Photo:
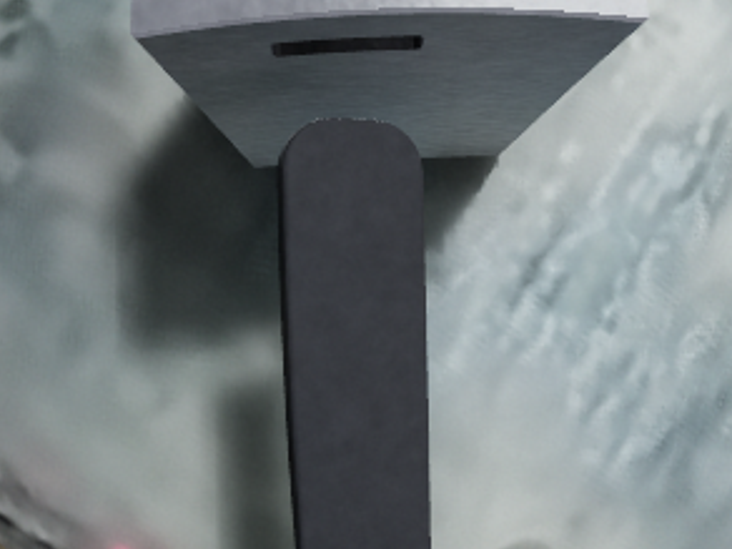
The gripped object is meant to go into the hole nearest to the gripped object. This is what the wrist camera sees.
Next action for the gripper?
Twist the gripped object 20° anticlockwise, as seen from its tail end. Then guide it straight in.
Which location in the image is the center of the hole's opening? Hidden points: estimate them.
x=347, y=45
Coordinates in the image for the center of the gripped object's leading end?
x=350, y=121
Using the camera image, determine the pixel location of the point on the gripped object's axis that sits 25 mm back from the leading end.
x=354, y=333
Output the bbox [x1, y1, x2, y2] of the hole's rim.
[268, 35, 424, 57]
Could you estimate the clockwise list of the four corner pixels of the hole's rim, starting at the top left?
x=268, y=43, x=424, y=35, x=421, y=49, x=273, y=57
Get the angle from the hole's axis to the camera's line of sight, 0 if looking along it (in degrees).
70
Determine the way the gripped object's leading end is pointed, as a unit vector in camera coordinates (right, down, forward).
[-0.02, -0.99, -0.17]
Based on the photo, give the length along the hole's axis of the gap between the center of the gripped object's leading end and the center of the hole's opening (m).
0.010
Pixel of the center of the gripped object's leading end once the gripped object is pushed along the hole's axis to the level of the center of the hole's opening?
x=347, y=44
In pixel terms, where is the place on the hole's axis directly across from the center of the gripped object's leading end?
x=350, y=121
